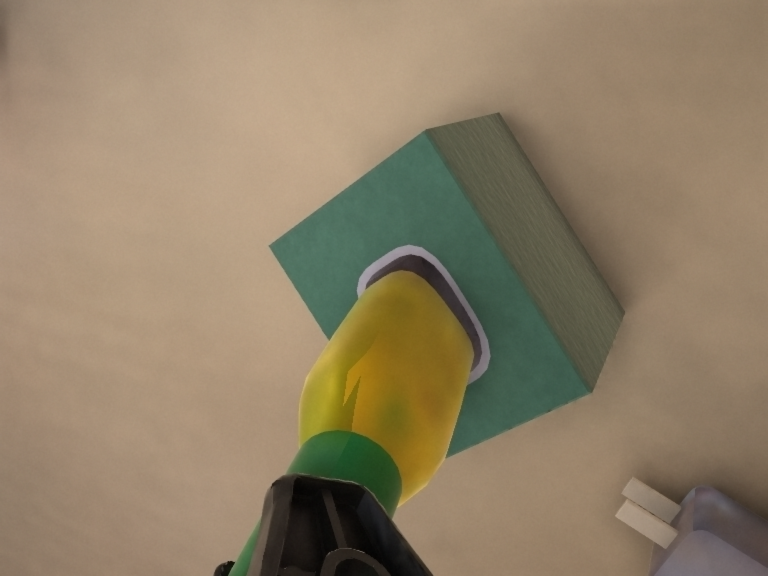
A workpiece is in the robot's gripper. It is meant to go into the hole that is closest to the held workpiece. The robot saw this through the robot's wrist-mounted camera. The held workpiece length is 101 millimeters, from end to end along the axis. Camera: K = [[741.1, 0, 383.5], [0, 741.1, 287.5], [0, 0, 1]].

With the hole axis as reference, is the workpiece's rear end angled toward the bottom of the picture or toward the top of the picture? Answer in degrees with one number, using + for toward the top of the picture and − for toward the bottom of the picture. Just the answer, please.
-6

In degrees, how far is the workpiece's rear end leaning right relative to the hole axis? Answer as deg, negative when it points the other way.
10

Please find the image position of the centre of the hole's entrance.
[421, 322]

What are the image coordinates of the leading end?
[417, 327]

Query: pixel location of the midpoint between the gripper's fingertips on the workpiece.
[289, 531]

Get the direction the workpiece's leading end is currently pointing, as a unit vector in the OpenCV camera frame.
[0.24, -0.39, 0.89]

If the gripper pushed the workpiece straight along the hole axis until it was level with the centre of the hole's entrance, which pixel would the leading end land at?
[424, 321]

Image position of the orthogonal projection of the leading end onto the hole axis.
[414, 328]
